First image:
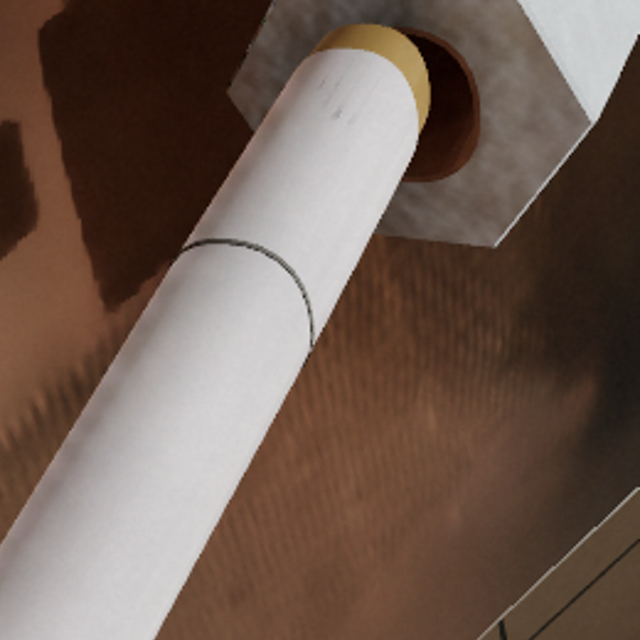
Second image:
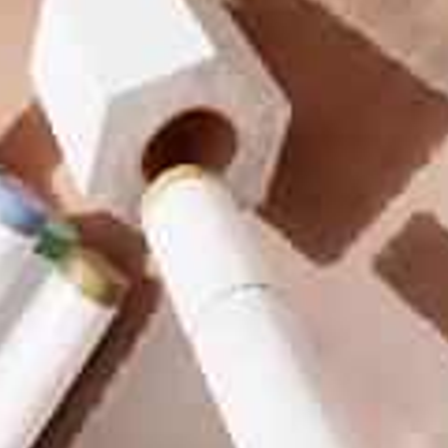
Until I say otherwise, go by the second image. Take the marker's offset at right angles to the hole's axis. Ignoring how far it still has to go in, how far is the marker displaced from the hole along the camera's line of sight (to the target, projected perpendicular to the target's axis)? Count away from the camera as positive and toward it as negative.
+3.6 mm
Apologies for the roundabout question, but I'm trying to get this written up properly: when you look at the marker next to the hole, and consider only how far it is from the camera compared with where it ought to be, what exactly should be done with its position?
Move it closer to the camera
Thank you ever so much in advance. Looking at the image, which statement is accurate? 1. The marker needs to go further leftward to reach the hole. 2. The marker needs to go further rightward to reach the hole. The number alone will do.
2
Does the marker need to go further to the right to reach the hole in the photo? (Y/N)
Y
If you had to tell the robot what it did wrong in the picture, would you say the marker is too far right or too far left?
I'd say it's too far left.
